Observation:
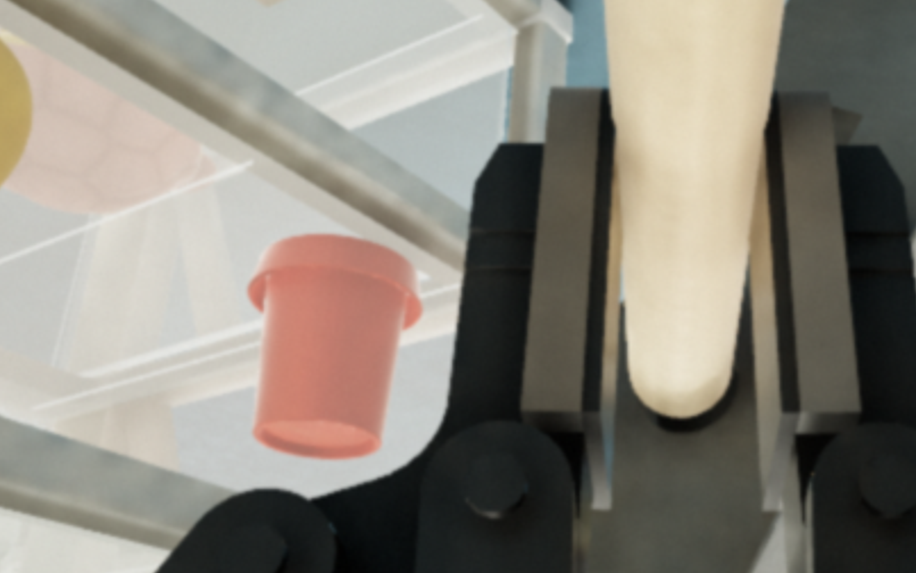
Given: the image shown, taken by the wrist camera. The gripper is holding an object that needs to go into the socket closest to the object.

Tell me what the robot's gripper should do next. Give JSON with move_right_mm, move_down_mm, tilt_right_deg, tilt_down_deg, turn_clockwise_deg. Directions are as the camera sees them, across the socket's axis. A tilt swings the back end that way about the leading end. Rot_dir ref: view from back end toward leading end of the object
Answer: {"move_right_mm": 0.0, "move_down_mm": -0.2, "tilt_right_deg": -15, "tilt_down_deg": -1, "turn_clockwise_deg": 0}
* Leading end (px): (679, 374)
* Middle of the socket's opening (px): (686, 382)
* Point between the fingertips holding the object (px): (687, 198)
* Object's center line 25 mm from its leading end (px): (682, 305)
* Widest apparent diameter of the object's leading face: 98 px
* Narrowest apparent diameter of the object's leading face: 91 px
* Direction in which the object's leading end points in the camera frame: [0.00, 0.40, 0.92]
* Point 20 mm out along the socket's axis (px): (650, 330)
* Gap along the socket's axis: 4.1 mm
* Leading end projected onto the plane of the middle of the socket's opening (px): (686, 383)
